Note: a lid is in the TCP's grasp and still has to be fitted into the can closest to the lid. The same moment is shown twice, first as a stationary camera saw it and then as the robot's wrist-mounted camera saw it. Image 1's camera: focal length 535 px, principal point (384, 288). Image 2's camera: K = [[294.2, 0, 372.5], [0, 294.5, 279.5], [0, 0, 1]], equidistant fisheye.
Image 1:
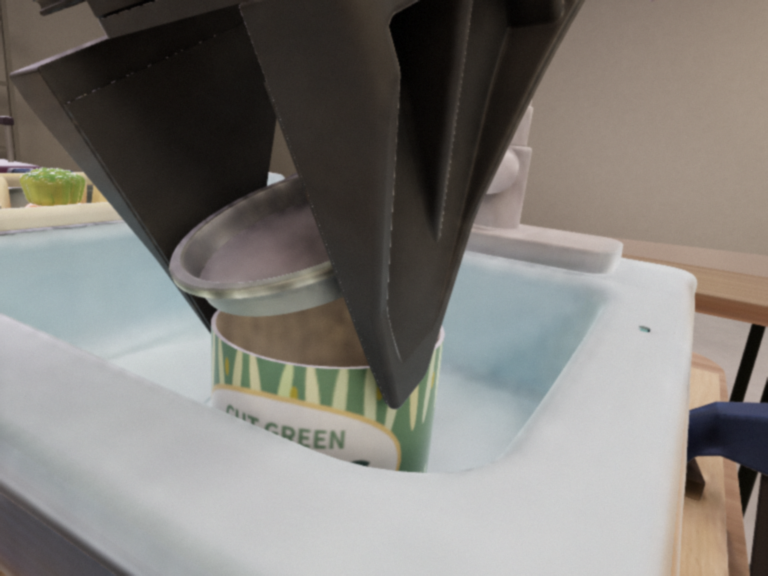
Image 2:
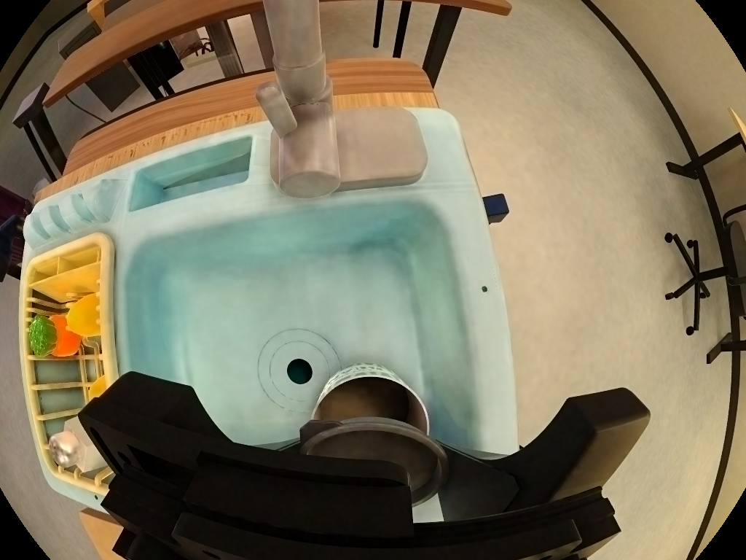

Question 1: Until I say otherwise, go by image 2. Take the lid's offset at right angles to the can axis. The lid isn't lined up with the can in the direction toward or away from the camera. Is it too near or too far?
Too far

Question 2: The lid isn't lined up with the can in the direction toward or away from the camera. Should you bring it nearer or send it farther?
Nearer

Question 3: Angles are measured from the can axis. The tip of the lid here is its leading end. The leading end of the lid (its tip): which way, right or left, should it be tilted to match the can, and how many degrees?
Left, 10°

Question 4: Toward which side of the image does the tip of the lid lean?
Right

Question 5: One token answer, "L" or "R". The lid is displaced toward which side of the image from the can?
L

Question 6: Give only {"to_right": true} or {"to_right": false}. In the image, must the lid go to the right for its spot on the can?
{"to_right": true}

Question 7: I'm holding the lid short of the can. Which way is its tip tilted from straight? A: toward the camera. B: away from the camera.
A
